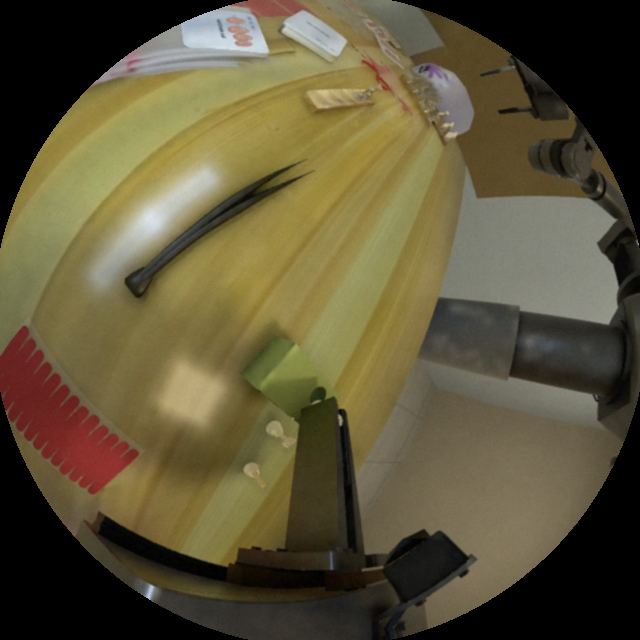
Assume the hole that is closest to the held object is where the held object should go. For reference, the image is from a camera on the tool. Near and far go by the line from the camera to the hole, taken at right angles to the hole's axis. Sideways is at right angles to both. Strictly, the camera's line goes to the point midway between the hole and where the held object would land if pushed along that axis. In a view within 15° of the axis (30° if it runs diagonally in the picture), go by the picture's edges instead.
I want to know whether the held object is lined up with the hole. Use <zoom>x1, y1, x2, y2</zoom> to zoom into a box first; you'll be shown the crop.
<zoom>270, 360, 370, 460</zoom>
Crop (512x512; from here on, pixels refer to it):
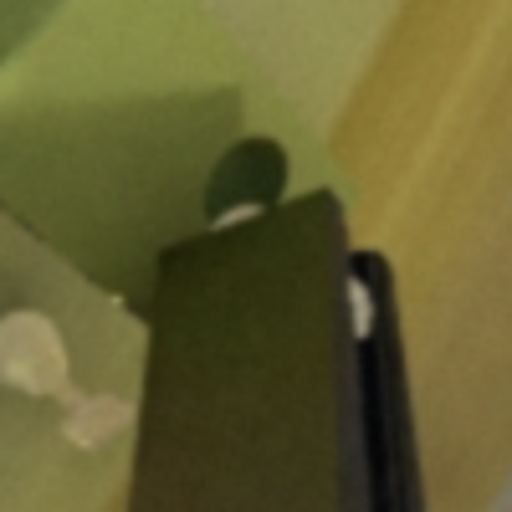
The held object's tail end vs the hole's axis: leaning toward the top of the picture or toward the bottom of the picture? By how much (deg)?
0°
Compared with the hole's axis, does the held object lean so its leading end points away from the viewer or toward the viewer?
away
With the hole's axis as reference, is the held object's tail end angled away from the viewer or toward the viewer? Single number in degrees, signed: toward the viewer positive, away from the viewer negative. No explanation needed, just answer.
8
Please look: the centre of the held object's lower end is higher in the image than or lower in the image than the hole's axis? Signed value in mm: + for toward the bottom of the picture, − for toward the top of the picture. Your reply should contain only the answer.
8
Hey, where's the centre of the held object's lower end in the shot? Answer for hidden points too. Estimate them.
x=240, y=248
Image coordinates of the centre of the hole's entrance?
x=247, y=185
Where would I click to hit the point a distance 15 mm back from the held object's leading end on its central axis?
x=311, y=293
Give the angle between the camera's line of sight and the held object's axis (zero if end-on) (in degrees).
41
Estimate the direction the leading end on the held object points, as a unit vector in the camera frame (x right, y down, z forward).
[-0.56, -0.04, 0.83]
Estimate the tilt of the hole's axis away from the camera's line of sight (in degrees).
47
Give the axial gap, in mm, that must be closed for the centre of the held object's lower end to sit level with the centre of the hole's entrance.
3 mm
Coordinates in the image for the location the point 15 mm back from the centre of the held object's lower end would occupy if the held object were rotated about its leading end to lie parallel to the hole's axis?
x=321, y=298
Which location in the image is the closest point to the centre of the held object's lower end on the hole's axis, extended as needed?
x=264, y=195
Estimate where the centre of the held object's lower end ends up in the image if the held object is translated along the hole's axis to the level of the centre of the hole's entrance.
x=224, y=238
